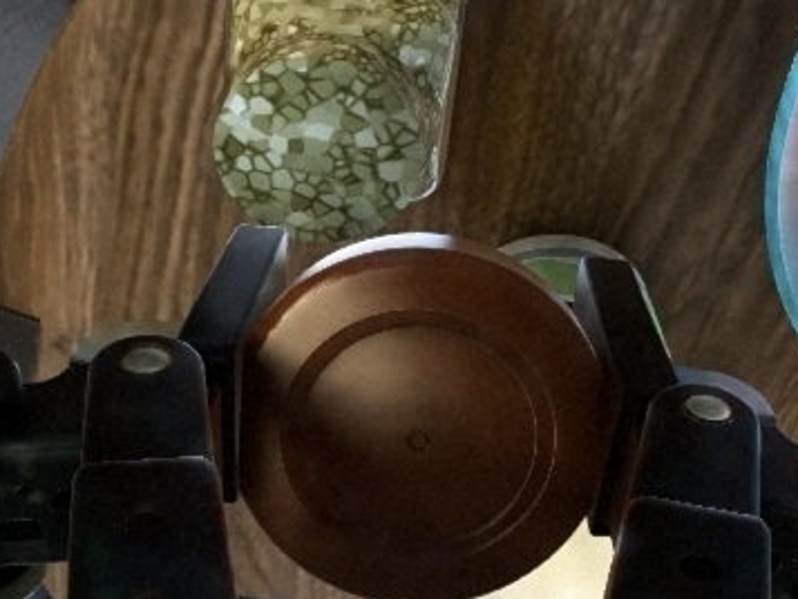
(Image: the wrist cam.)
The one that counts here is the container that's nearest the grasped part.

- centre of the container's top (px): (313, 160)
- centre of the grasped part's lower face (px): (420, 409)
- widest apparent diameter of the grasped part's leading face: 355 px
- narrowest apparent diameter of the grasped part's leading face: 332 px
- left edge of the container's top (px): (201, 136)
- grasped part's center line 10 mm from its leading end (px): (418, 437)
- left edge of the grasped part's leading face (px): (245, 370)
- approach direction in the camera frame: [0.02, -0.58, 0.81]
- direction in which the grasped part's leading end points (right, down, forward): [-0.04, -0.16, 0.99]
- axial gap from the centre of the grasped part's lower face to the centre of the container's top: 45.4 mm
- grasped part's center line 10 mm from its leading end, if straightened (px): (414, 469)
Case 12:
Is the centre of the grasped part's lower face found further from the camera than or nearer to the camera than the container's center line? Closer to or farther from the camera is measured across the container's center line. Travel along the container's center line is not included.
further
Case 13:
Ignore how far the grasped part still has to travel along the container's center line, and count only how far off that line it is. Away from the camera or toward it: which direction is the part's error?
Away from the camera.
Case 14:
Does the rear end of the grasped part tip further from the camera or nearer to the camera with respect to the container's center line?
nearer
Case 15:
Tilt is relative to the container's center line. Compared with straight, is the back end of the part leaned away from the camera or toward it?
Toward the camera
